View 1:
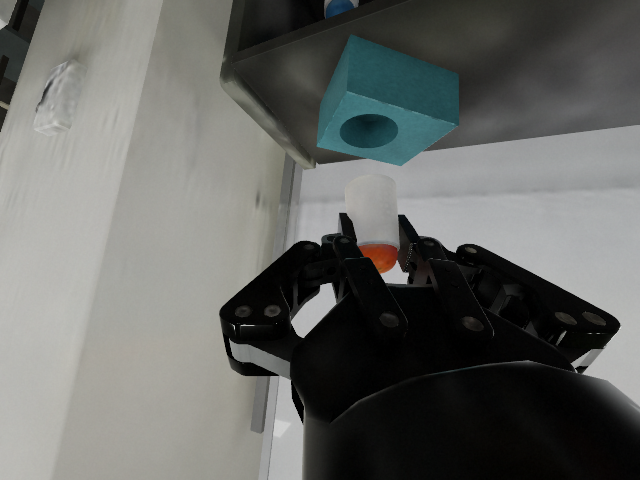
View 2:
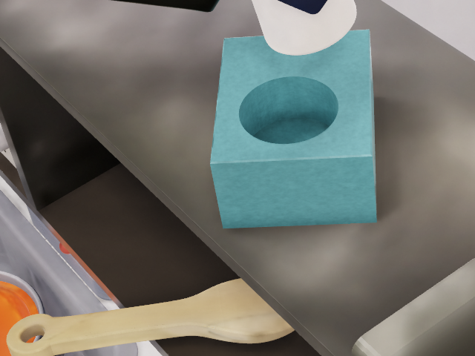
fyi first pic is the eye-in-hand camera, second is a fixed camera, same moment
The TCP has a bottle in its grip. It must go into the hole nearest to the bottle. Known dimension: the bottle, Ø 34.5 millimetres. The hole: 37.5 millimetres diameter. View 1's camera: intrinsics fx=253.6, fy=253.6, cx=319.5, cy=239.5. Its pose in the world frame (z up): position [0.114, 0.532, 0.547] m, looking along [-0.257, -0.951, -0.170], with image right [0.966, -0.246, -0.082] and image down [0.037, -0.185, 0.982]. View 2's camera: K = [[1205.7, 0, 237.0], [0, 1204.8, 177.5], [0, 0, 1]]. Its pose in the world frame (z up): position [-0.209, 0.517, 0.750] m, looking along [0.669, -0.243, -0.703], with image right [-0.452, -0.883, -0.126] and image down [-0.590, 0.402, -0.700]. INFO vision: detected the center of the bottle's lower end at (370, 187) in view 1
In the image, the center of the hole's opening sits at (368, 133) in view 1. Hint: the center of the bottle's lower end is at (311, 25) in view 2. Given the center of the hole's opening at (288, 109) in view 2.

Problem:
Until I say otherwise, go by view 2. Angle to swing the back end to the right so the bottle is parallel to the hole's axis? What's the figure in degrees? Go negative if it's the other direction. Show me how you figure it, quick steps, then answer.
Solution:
Leading end at (311, 25)
10 mm back along its center line: (303, 3)
If it were straight, that would be at (309, 2)
The difference has a component of 5.8 px to the left
At about 2.83 px/mm, that's 5.8 / 2.83 = 2.0 mm
Its back end leans asin(2.0 / 10) = 12° that way, so its leading end points to the right
Answer: 12

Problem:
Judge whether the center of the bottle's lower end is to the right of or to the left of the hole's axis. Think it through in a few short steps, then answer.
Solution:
Leading end at (311, 25), hole at (288, 109)
Gap along the axis ≈ 32.1 mm
Pushed straight in, it lands at (318, 92)
Its miss has a component of 31.7 px to the right
Scale that way ≈ 2.66 px/mm
Offset = 31.7 / 2.66 = 11.9 mm
Answer: Right

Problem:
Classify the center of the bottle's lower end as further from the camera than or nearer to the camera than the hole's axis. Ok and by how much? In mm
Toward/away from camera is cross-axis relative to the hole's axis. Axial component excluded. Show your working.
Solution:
View 2: leading end at (311, 25), hole at (288, 109)
View 1: leading end at (370, 187), hole at (368, 133)
Let g be the gap along the axis, d the offset away from view 2's camera, and s the offset to the right in view 2
s ≈ 11.9 mm
In view 2 it looks 28.9 mm out along the axis: 0.75 g + 0.67 d - 0.01 s = 28.9
In view 1 it looks 3.2 mm across the axis (right is positive): 0.94 d - 0.33 s = 3.2
Solving: g = 31.9 mm, d = 7.6 mm
Answer: Further, 7.6 mm

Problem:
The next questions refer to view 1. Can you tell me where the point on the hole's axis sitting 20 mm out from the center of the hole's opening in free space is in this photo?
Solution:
(366, 161)

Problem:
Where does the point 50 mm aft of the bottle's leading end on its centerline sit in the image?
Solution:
(374, 258)

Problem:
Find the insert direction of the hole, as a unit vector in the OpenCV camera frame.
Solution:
[0.08, -0.98, 0.17]

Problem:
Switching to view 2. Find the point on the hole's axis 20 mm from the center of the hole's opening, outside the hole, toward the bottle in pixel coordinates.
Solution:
(283, 68)

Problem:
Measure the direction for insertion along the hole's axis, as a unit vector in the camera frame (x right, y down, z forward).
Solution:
[0.13, 0.70, 0.70]

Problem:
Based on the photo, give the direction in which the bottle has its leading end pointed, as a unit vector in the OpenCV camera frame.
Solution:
[0.33, 0.68, 0.66]

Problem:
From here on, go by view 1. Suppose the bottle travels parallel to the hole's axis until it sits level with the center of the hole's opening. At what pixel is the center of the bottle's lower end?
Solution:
(372, 144)
